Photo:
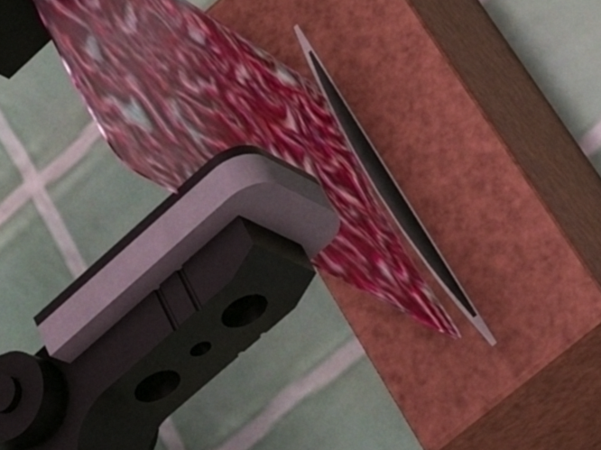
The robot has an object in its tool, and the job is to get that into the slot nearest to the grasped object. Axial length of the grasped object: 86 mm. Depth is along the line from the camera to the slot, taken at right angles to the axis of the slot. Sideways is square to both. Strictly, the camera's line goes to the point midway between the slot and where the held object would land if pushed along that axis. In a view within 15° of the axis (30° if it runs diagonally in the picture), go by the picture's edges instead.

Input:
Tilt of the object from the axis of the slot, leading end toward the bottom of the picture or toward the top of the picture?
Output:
Down
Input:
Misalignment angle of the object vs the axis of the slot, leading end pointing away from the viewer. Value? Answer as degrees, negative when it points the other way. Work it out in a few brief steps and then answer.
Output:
Leading end at (387, 213)
50 mm back along its center line: (205, 106)
If it were straight, that would be at (219, 135)
The difference has a component of 25.3 px away from the viewer
At about 5.63 px/mm, that's 25.3 / 5.63 = 4.5 mm
Its back end leans asin(4.5 / 50) = 5° that way, so its leading end points toward the viewer
Answer: -5
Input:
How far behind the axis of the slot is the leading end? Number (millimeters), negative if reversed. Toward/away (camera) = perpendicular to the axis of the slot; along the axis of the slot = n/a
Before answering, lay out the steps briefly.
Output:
Leading end at (387, 213), slot at (383, 183)
Gap along the axis ≈ 6.3 mm
Pushed straight in, it lands at (406, 221)
Its miss has a component of 36.8 px toward the viewer
Scale that way ≈ 5.21 px/mm
Offset = 36.8 / 5.21 = 7.1 mm
Answer: -7.1
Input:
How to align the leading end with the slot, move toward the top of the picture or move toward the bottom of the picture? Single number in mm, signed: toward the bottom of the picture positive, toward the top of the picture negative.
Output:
-4.1
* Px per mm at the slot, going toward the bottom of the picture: 6.1
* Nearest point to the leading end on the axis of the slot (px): (365, 174)
